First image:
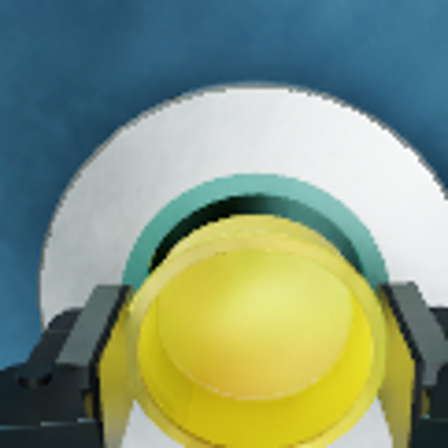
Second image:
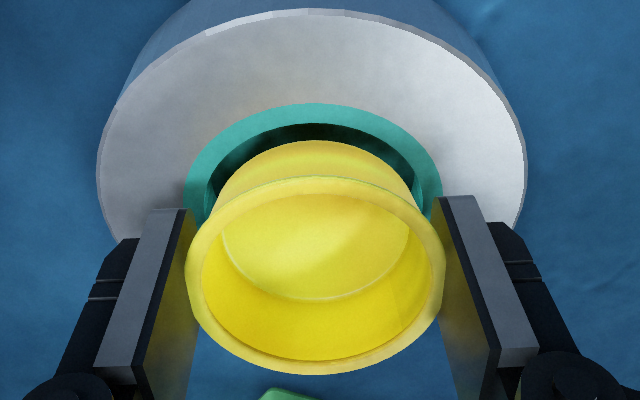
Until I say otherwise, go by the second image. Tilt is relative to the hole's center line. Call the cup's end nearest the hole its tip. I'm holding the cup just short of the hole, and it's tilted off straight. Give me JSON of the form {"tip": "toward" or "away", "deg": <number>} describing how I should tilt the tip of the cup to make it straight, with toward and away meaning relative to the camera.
{"tip": "toward", "deg": 7}
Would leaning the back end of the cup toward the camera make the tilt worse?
Yes
